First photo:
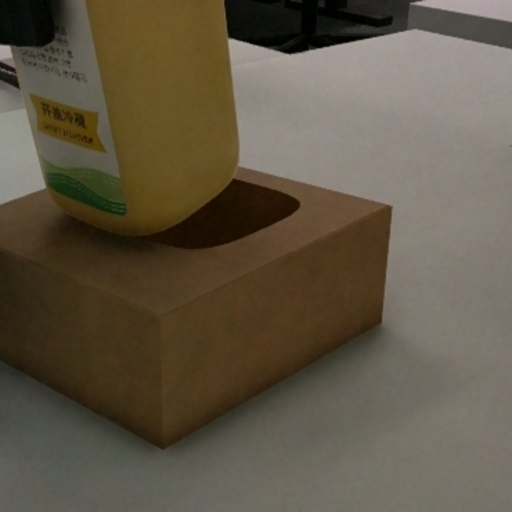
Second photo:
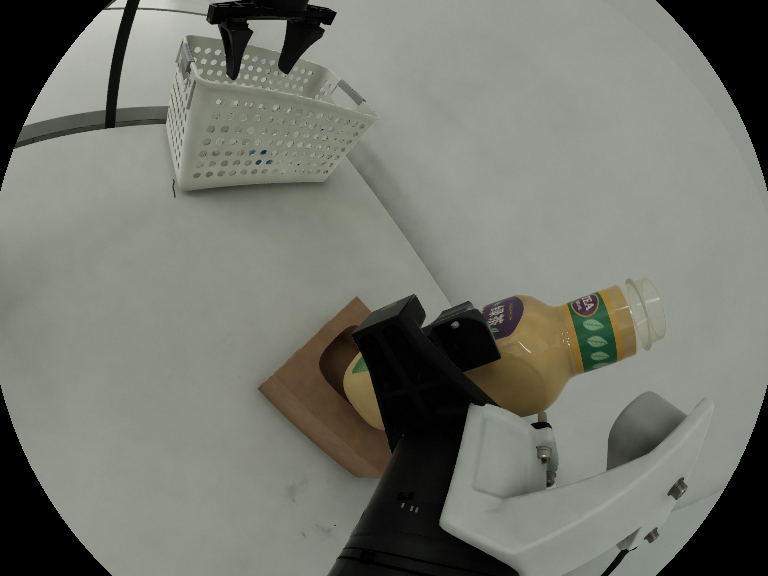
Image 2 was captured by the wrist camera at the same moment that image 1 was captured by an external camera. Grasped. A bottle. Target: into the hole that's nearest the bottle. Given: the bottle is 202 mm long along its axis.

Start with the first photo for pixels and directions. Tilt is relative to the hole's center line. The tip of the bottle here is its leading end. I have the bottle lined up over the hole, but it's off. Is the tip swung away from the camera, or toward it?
Away from the camera.

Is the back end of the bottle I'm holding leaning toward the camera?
Yes.

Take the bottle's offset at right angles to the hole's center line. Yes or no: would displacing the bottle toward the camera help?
No

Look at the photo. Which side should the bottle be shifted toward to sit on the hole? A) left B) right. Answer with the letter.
B

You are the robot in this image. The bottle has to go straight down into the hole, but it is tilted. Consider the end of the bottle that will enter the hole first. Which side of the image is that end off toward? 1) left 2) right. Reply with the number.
2

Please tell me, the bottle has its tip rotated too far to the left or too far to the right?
Too far to the right.
